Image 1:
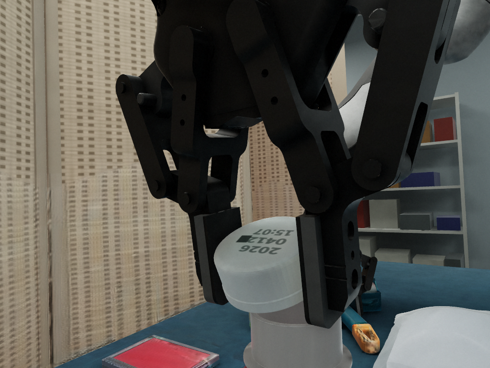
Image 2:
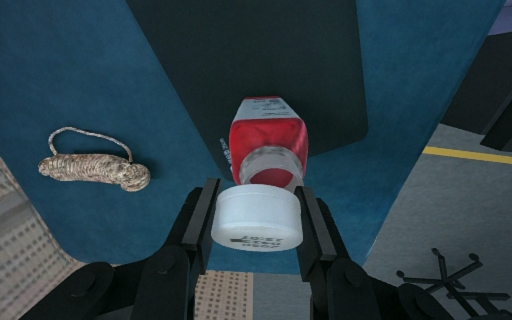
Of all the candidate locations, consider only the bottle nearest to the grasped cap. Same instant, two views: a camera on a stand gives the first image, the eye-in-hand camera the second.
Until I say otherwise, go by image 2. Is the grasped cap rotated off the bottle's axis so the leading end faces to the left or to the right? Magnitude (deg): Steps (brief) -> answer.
Leading end at [258, 205]
10 mm back along its center line: [257, 225]
If it were straight, that would be at [258, 220]
The difference has a component of 1.7 px to the left
At about 2.23 px/mm, that's 1.7 / 2.23 = 0.8 mm
Its rear end leans asin(0.8 / 10) = 5° that way, so its leading end points to the right
So: right, 5 degrees
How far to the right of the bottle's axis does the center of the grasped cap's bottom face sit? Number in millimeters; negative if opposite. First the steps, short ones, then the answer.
Leading end at [258, 205], bottle at [273, 192]
Gap along the axis ≈ 10.9 mm
Pushed straight on, it lands at [257, 191]
Its miss has a component of 15.3 px to the left
Scale that way ≈ 1.83 px/mm
Offset = 15.3 / 1.83 = 8.4 mm
So: -8.4
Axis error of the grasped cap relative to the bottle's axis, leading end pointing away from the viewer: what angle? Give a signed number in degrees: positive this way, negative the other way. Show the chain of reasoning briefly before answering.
Leading end at [258, 205]
10 mm back along its center line: [257, 225]
If it were straight, that would be at [258, 220]
The difference has a component of 6.6 px away from the viewer
At about 1.63 px/mm, that's 6.6 / 1.63 = 4.0 mm
Its rear end leans asin(4.0 / 10) = 24° that way, so its leading end points toward the viewer
So: -24
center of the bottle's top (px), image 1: [294, 308]
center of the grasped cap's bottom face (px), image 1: [273, 277]
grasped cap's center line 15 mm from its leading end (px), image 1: [263, 244]
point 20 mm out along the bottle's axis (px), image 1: [292, 255]
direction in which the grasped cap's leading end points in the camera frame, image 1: [0.29, 0.91, 0.30]
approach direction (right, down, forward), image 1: [0.04, 1.00, -0.03]
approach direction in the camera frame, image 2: [0.01, -0.45, 0.89]
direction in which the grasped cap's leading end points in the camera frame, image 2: [0.05, -0.78, 0.63]
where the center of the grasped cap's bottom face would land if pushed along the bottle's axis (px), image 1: [275, 304]
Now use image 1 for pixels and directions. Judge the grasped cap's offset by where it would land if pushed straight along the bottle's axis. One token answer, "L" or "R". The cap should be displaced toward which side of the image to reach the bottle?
R
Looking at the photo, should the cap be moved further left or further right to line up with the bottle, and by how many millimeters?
Further right, 7.5 mm
